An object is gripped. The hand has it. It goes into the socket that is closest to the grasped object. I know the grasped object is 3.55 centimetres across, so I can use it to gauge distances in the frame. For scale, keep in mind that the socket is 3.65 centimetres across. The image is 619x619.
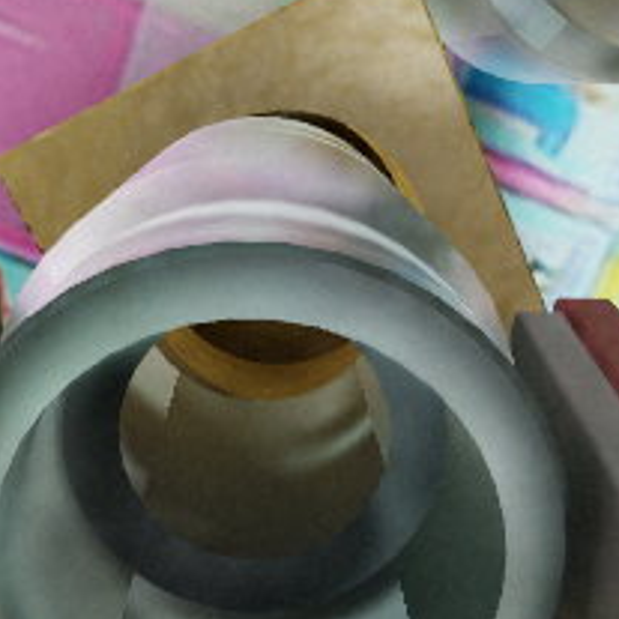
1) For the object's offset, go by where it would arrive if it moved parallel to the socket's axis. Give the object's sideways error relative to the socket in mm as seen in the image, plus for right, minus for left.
-3 mm
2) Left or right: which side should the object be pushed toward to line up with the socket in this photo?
right
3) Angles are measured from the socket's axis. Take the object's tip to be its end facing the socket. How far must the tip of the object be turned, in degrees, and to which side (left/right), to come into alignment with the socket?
2 degrees, left
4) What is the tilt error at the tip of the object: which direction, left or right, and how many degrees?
Right, 2°
